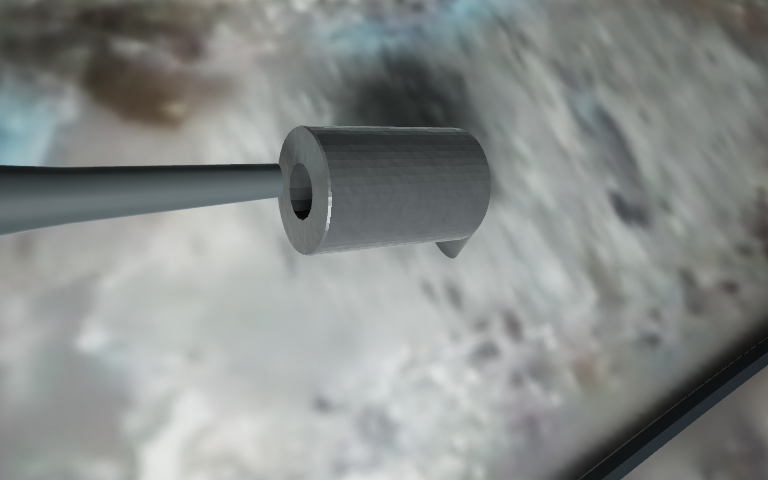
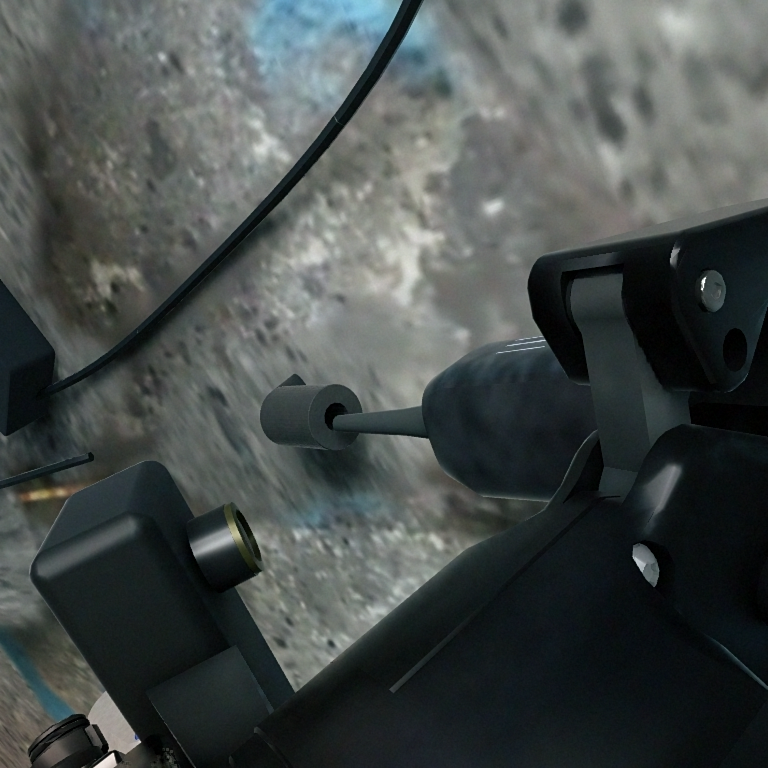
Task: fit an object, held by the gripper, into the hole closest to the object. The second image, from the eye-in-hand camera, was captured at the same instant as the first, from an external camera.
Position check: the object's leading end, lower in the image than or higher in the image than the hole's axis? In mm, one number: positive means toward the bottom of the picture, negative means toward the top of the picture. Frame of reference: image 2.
3.0
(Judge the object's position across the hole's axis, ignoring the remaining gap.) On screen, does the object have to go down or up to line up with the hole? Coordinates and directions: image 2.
Up
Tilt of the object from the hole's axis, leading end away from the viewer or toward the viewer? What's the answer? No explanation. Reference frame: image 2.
Toward
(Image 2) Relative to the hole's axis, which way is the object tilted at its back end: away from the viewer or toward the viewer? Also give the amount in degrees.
Away, 4°
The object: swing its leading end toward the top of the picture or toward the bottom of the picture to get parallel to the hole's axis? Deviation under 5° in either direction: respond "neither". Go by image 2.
neither
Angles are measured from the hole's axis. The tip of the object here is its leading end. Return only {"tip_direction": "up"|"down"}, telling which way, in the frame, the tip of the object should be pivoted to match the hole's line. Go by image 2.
{"tip_direction": "up"}
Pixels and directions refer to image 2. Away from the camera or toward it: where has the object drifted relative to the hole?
Toward it
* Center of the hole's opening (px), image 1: (300, 191)
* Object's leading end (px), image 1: (278, 180)
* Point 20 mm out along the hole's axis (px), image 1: (214, 195)
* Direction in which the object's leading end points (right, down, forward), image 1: [0.89, -0.12, 0.44]
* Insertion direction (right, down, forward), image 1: [0.85, -0.09, 0.51]
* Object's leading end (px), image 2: (339, 423)
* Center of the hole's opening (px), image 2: (336, 417)
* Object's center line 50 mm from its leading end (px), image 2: (419, 421)
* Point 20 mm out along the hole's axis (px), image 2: (362, 417)
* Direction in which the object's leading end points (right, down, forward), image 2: [-0.68, 0.06, 0.73]
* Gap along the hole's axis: 6.6 mm
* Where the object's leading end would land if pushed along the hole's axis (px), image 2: (330, 423)
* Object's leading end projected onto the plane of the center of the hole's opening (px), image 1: (305, 179)
